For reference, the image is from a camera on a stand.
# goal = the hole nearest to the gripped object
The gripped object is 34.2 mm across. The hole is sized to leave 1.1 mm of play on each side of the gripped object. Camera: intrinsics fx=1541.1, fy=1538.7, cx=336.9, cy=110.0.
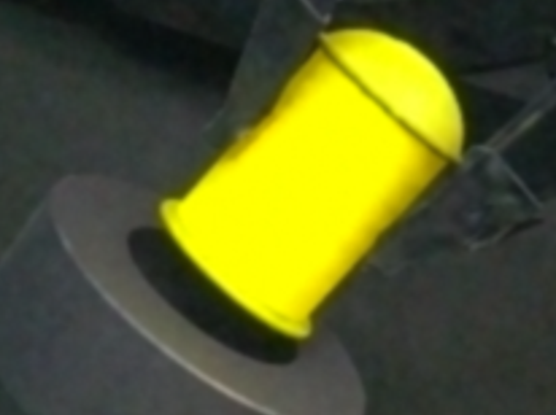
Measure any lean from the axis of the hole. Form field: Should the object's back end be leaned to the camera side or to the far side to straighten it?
The back end should be leaned 6° to the camera side.
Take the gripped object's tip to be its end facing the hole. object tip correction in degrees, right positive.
5
